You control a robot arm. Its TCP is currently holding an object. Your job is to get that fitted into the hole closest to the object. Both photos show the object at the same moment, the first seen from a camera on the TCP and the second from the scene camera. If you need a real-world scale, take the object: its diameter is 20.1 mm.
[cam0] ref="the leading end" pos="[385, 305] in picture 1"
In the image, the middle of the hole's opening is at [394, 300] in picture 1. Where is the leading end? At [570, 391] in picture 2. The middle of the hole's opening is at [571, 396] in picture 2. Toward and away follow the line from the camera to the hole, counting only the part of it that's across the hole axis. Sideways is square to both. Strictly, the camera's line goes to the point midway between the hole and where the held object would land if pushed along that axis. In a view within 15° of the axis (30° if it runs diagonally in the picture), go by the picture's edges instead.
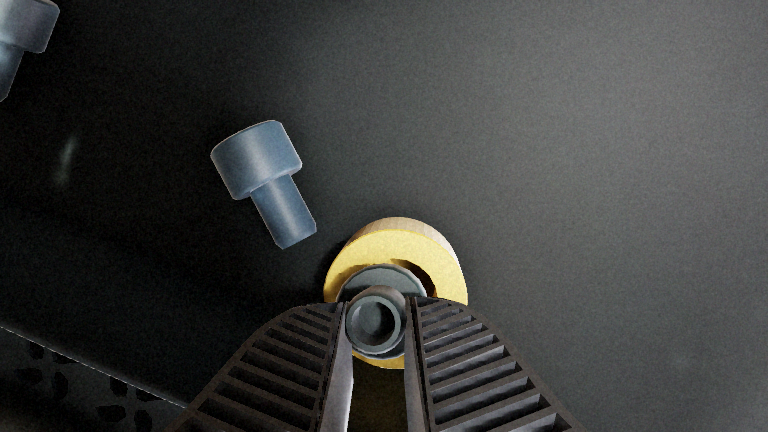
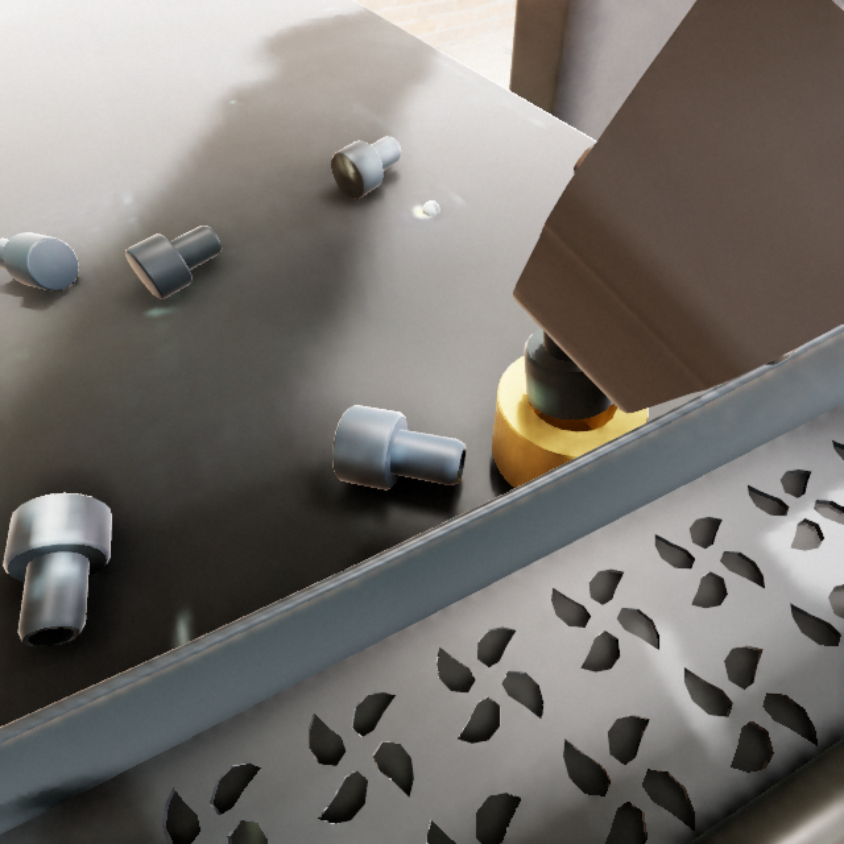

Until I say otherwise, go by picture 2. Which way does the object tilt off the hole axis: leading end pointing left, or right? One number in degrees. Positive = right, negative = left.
11
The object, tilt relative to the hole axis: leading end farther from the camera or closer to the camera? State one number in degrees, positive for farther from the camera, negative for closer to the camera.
-3
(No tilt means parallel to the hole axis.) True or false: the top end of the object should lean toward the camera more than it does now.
True
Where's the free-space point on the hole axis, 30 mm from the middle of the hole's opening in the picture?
[602, 295]
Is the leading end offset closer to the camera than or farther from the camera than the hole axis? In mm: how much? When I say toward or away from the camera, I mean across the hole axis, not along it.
closer, 1.9 mm
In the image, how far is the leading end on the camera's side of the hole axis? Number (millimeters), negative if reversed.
1.9
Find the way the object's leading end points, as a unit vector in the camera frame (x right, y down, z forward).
[0.19, 0.70, 0.69]
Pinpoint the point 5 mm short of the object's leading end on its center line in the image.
[571, 375]
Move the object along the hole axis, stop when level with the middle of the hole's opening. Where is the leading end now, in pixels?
[568, 401]
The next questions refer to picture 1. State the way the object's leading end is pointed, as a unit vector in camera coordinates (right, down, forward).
[0.07, 0.06, 1.00]
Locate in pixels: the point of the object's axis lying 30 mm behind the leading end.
[373, 322]
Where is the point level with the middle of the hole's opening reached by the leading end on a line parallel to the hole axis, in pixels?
[386, 301]
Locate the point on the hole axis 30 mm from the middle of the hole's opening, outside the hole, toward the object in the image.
[387, 346]
